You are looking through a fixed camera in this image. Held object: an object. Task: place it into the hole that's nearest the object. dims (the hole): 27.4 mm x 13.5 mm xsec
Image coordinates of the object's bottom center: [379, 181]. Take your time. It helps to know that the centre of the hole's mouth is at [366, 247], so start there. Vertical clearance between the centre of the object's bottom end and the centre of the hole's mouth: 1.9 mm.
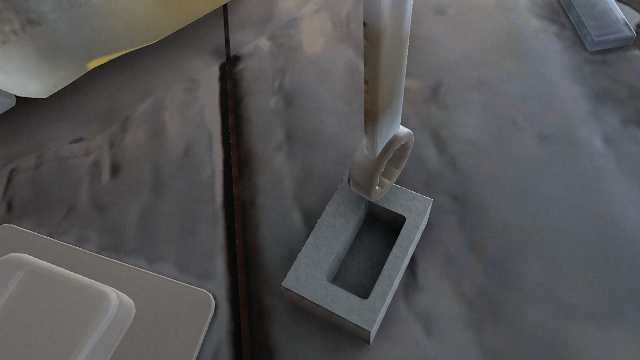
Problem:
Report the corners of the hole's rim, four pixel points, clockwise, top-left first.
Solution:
[365, 199], [407, 217], [367, 301], [322, 278]
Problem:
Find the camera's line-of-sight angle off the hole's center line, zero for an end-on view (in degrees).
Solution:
22 deg
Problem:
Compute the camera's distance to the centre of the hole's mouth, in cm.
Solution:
12.9 cm
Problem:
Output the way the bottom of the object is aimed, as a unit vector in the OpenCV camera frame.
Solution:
[0.10, 0.51, 0.85]
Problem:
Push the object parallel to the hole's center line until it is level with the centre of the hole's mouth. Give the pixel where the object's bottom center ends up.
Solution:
[379, 184]
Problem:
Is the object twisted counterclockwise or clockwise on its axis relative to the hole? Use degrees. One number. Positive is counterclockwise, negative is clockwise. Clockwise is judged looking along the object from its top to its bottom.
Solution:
-9
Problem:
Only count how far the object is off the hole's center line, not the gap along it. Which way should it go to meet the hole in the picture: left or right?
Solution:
Left
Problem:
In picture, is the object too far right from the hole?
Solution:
Yes
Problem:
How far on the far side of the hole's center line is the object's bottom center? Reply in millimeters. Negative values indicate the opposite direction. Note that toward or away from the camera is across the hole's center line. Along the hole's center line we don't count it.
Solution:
20.4
